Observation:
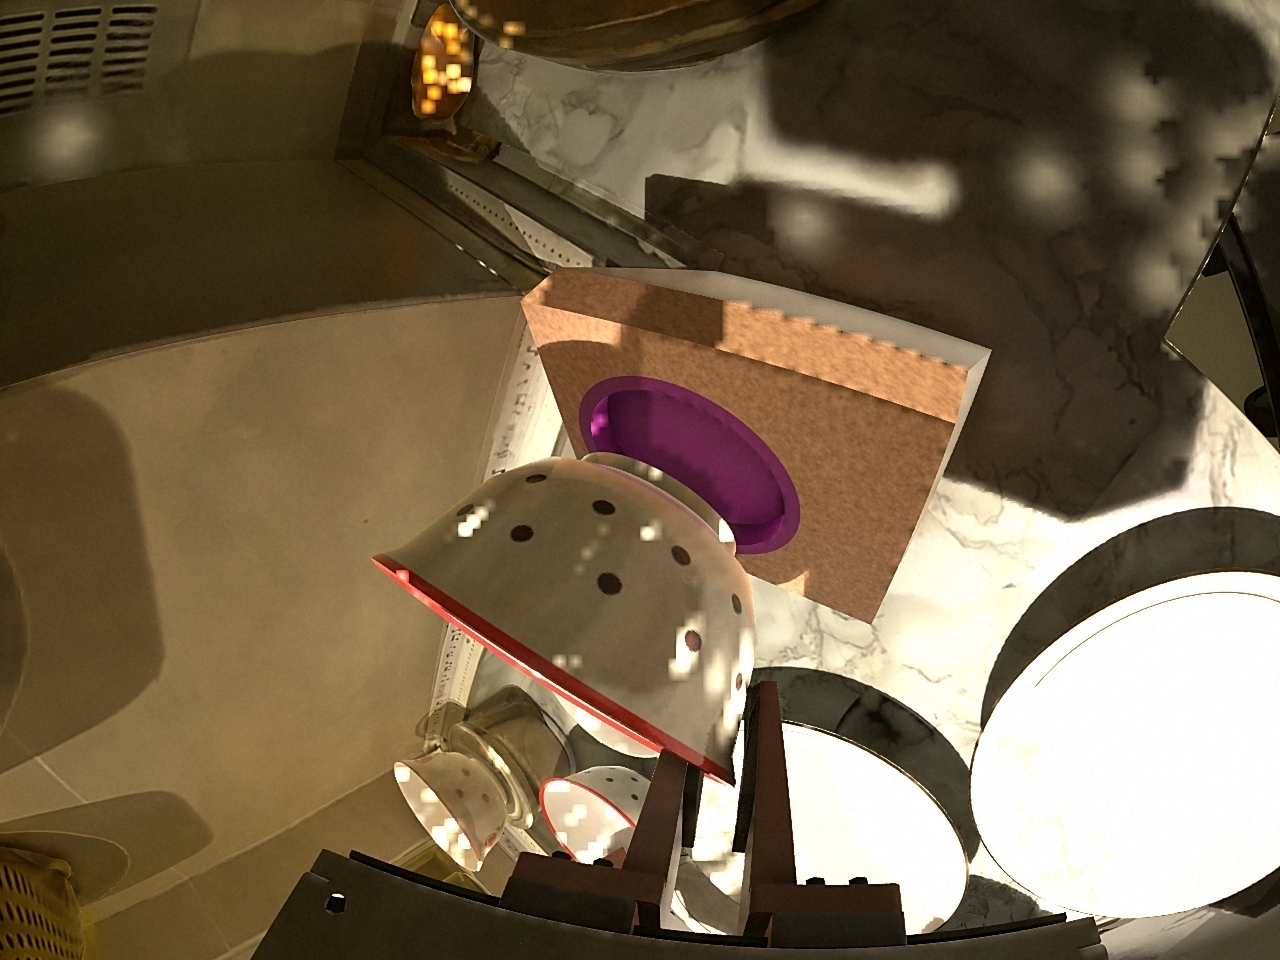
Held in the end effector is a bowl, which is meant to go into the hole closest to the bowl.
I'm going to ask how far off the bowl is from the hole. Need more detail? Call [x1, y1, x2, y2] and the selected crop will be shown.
[440, 180, 990, 730]
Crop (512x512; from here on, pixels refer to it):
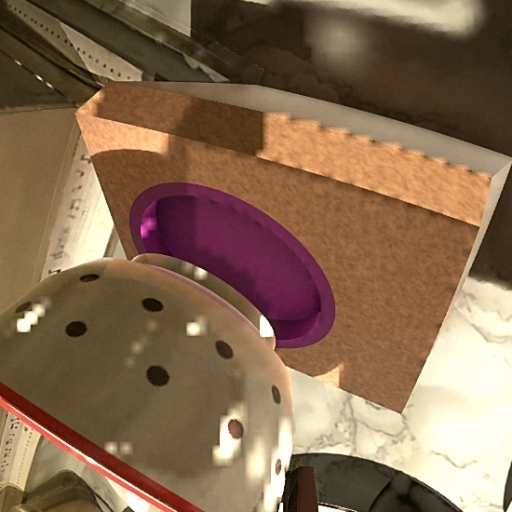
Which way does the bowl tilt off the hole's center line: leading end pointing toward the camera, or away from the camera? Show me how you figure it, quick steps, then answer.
If it were straight, the bowl would be seen about 64° from end-on
It's seen about 69° from end-on
Its rear end leans 69 - 64 = 5° away from the camera, so its leading end points toward the camera
Answer: toward
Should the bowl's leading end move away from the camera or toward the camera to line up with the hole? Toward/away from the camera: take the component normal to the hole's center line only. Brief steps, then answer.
Leading end at x=200, y=308, hole at x=226, y=274
Gap along the axis ≈ 25.0 mm
Pushed straight in, it lands at x=237, y=254
Its miss has a component of 22.9 px toward the camera
Scale that way ≈ 1.47 px/mm
Offset = 22.9 / 1.47 = 15.6 mm
Answer: away
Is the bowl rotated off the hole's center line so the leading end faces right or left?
left
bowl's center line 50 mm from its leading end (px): x=116, y=441
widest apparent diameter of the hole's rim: 205 px
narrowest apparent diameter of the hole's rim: 106 px
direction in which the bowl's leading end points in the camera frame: [0.50, -0.77, 0.39]
